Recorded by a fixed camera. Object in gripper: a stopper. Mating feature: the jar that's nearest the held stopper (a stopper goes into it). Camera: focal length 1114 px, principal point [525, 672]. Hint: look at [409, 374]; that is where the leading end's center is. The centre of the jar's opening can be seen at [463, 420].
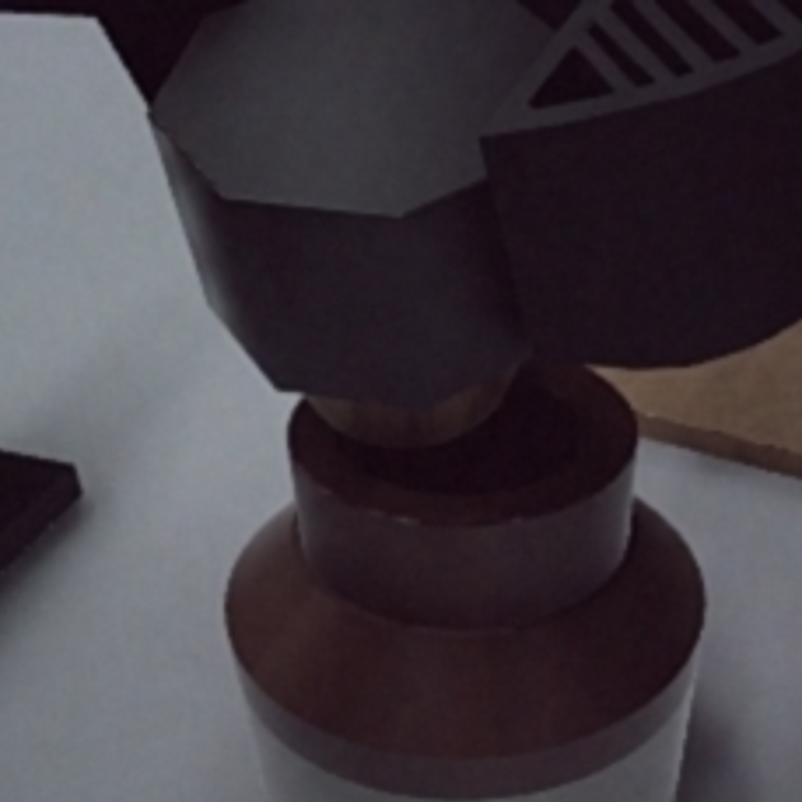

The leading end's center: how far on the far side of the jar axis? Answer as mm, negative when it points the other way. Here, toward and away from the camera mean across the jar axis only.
+1.8
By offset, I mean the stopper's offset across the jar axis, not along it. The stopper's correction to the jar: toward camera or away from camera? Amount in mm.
Toward camera, 1.8 mm.
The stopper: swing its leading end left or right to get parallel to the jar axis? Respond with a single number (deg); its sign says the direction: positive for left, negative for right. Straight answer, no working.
+3
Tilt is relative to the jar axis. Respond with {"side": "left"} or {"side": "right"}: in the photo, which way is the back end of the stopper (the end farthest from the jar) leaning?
{"side": "left"}
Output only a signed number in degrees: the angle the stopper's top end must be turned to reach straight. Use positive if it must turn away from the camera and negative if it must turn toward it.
15
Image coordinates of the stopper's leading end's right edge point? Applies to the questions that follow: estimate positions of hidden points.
[514, 368]
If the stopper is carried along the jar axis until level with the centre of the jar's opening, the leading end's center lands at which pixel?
[412, 412]
